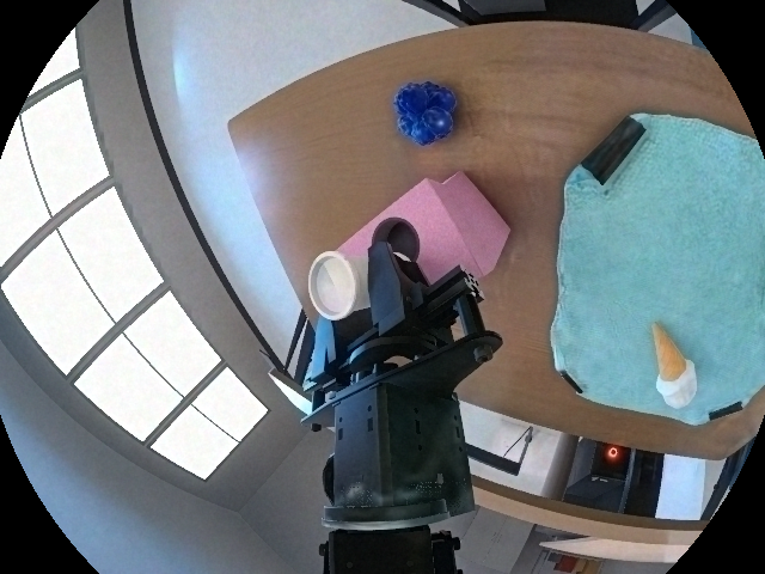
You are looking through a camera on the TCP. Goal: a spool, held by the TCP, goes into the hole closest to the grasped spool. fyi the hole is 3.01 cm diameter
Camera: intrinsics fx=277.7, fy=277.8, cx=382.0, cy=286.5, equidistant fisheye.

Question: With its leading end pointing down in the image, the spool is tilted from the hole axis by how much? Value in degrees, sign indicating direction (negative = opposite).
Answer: 6.2
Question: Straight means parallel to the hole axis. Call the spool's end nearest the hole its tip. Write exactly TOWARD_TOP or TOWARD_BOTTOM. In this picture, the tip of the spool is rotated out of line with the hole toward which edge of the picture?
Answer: TOWARD_BOTTOM
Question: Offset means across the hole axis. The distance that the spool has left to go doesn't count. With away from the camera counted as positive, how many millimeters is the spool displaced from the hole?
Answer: -3 mm
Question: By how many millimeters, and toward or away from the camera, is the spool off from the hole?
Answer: 3 mm toward the camera.
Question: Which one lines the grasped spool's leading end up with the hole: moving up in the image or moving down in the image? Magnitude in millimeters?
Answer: Up, 19 mm
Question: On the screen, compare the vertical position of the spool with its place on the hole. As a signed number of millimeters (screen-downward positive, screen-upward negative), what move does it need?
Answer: -19 mm
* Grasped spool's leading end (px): (394, 278)
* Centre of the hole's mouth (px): (394, 245)
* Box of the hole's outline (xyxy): [373, 219, 417, 269]
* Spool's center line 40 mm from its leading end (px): (345, 284)
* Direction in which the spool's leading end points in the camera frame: [0.58, -0.08, 0.81]
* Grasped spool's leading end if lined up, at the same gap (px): (382, 246)
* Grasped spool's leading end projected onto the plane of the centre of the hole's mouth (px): (405, 275)
